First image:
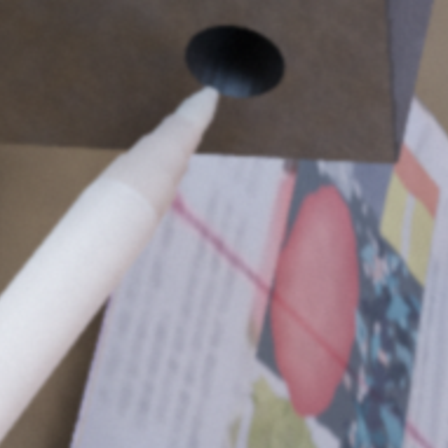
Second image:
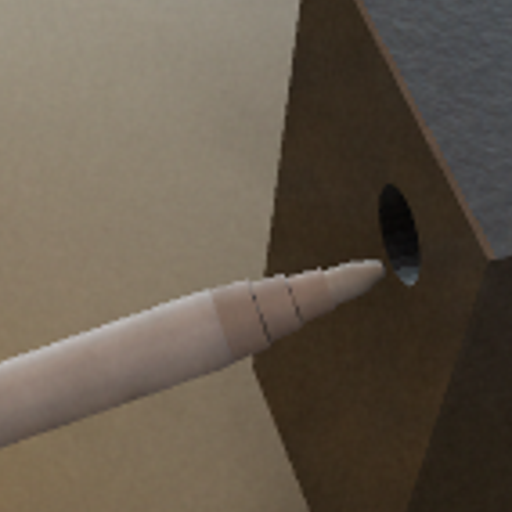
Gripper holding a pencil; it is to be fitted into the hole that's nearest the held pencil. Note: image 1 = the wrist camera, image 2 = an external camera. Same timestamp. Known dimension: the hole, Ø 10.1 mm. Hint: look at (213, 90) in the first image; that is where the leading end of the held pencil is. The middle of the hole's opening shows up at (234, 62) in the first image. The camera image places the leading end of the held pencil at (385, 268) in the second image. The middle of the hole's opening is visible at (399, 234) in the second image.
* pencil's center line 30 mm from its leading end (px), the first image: (49, 304)
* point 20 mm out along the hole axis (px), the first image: (182, 216)
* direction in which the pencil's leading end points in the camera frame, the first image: [0.58, -0.73, 0.36]
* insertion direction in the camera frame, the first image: [0.35, -0.81, 0.46]
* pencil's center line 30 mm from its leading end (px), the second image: (98, 370)
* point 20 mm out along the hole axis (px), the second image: (204, 280)
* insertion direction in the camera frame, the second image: [0.94, -0.23, 0.24]
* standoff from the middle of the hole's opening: 1.9 mm
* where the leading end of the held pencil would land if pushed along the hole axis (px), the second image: (404, 263)
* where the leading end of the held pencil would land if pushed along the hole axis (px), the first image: (218, 77)
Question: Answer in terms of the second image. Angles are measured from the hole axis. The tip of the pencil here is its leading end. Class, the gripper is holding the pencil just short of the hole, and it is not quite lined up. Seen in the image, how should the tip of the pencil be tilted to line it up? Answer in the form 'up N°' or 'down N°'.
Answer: down 6°
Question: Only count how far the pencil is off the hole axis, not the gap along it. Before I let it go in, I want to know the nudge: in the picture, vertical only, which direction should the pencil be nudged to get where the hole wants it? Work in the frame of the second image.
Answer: Up
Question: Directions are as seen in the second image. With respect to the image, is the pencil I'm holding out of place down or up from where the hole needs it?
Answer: down
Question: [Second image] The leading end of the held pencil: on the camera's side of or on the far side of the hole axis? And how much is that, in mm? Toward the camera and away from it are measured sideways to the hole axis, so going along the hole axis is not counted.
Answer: far side, 0.5 mm
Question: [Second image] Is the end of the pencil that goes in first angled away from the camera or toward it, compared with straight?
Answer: toward
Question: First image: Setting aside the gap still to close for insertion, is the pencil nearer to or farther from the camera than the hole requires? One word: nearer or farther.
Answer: farther
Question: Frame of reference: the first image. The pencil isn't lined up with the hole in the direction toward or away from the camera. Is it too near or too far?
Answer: Too far
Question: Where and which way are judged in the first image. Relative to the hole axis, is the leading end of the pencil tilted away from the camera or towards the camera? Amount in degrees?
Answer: towards, 4°
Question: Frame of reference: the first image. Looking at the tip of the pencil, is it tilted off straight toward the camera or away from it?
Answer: Toward
